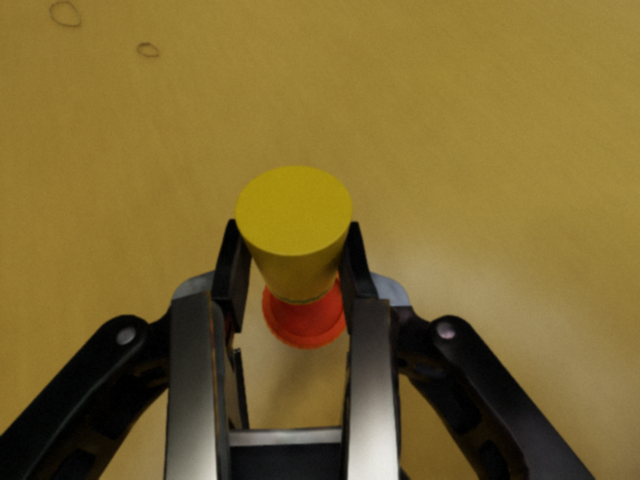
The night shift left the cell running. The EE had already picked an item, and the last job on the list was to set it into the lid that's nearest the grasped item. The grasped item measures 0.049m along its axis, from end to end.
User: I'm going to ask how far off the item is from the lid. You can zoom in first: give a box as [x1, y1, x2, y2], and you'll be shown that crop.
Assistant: [180, 150, 400, 370]
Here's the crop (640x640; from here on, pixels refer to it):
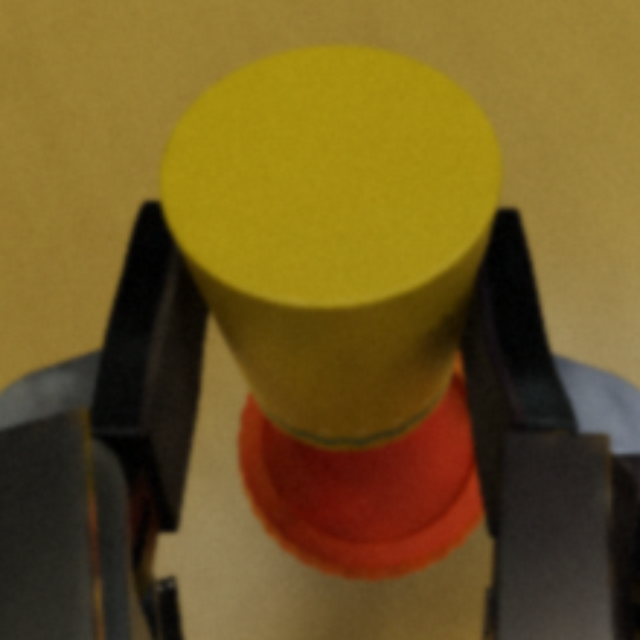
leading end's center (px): [350, 354]
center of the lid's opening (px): [370, 431]
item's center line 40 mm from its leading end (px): [335, 206]
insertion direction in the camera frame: [-0.02, 0.46, 0.89]
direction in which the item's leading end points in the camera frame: [0.00, 0.57, 0.82]
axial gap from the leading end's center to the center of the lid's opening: 20 mm
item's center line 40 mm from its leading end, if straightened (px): [340, 237]
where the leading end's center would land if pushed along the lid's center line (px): [354, 395]
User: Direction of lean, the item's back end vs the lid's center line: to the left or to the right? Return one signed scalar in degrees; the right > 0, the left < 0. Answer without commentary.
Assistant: 0
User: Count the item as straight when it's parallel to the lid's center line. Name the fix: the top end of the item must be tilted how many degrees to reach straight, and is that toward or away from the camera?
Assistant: 7 degrees toward the camera
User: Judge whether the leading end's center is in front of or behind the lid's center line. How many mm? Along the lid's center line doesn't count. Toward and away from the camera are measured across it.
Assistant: behind, 7 mm
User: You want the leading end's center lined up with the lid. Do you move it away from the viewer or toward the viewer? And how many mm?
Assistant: toward, 7 mm
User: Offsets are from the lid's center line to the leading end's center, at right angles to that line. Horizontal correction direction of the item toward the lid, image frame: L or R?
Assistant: R
